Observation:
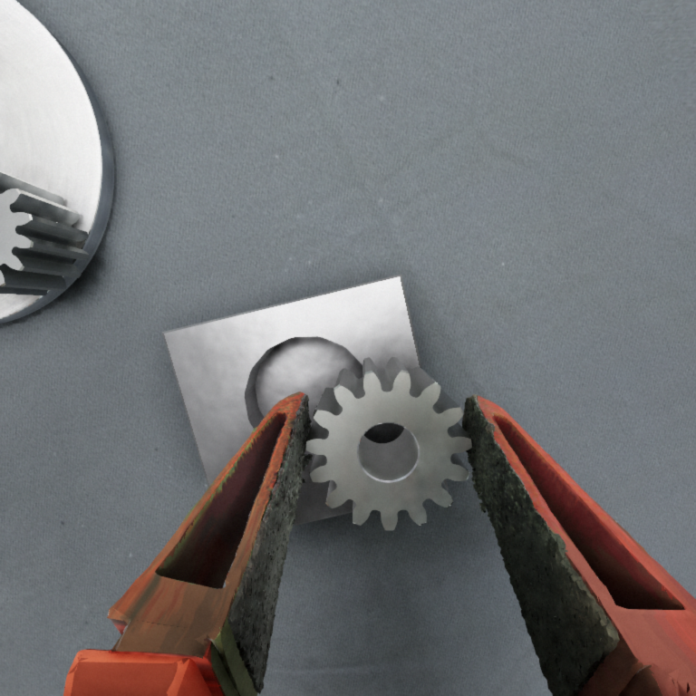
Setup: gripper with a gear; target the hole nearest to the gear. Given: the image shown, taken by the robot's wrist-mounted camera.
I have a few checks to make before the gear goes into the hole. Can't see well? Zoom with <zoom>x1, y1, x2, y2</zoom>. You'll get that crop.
<zoom>170, 210, 560, 600</zoom>
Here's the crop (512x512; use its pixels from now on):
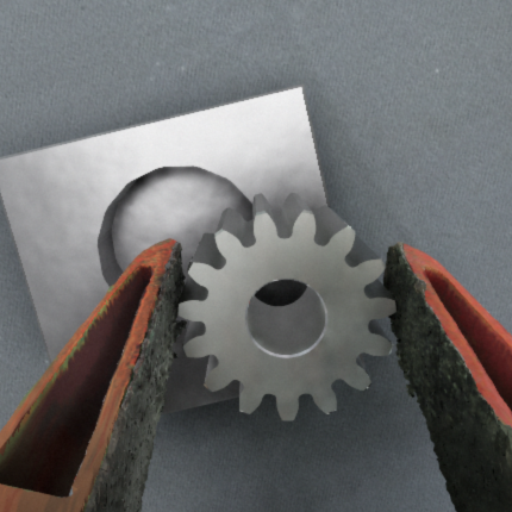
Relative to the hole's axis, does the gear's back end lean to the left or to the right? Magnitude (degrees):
Left, 3°
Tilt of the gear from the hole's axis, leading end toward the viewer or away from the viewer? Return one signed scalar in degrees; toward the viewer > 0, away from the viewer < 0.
0
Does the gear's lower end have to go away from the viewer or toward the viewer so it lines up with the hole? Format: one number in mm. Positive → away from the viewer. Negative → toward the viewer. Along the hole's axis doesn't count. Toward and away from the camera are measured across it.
-3.6
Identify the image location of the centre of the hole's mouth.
[181, 248]
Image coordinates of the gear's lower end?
[277, 276]
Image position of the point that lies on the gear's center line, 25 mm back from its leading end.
[286, 318]
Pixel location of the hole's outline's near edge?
[180, 165]
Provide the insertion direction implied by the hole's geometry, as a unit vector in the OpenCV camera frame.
[-0.02, -0.11, 0.99]
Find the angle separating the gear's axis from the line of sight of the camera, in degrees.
19°
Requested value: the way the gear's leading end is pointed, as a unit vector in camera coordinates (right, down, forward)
[0.04, -0.11, 0.99]
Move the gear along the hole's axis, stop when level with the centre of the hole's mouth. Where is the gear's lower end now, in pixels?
[272, 260]
